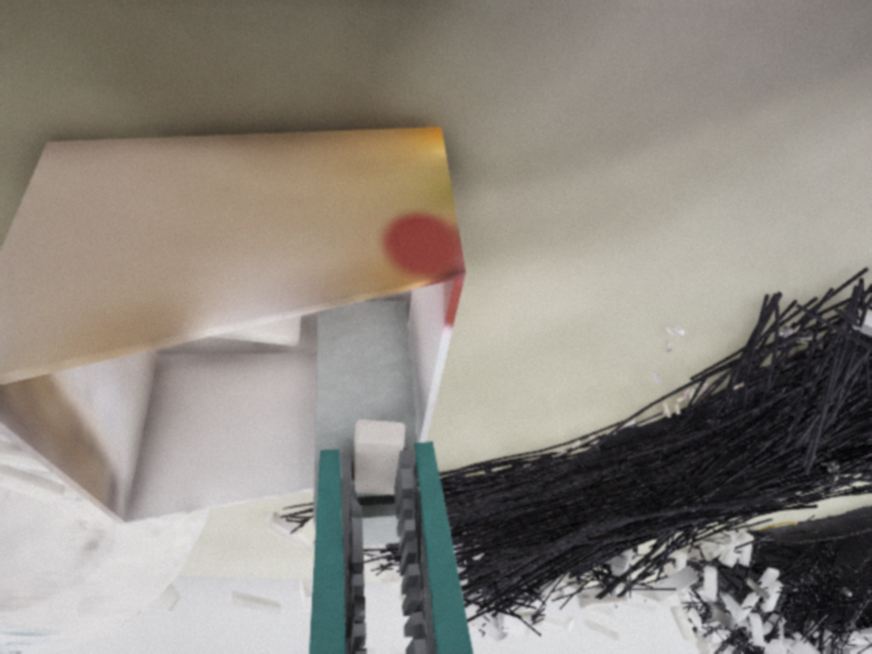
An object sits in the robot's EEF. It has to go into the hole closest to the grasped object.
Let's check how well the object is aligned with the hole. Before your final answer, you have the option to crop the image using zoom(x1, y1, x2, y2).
zoom(320, 410, 460, 550)
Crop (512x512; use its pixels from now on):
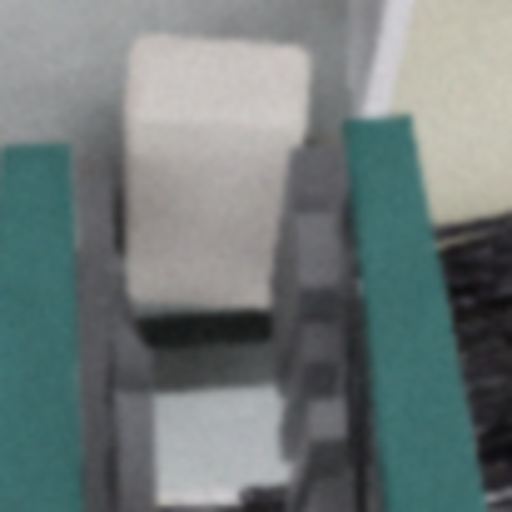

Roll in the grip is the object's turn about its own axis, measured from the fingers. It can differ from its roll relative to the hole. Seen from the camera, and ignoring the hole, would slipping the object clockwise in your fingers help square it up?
No

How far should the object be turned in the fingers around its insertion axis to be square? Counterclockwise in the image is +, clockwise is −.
8.4°

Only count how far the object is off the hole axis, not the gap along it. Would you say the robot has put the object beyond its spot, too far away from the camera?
Yes

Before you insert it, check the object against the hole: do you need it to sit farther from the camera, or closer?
Closer

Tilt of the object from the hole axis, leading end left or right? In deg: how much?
Left, 1.0°

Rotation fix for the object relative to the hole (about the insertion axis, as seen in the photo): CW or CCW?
CCW

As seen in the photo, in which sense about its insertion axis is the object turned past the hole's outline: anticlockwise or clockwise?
clockwise
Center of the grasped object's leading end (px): (205, 269)
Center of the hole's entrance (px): (204, 295)
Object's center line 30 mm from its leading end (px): (218, 95)
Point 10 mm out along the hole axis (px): (205, 247)
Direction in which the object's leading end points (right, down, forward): [-0.11, 0.57, 0.82]
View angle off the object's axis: 19.2°
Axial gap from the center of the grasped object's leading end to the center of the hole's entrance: 1 mm
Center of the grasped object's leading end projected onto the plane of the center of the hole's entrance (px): (205, 272)
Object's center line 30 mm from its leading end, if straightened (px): (209, 101)
